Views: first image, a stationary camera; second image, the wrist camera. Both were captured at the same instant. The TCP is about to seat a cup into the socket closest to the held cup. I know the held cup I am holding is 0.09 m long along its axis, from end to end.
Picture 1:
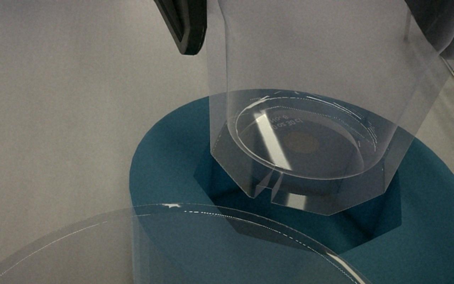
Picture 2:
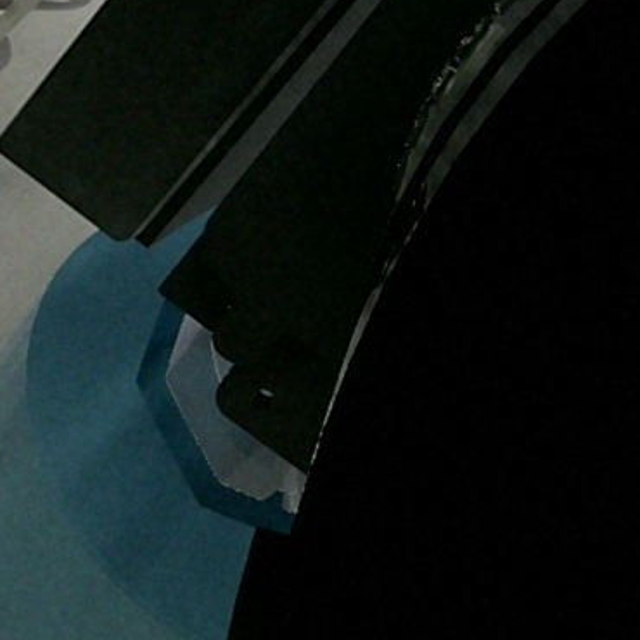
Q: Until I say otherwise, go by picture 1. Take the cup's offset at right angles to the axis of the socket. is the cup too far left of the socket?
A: yes
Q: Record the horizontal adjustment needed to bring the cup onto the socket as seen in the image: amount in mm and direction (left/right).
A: 1.6 mm right
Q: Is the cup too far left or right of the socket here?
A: left
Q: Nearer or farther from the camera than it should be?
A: farther
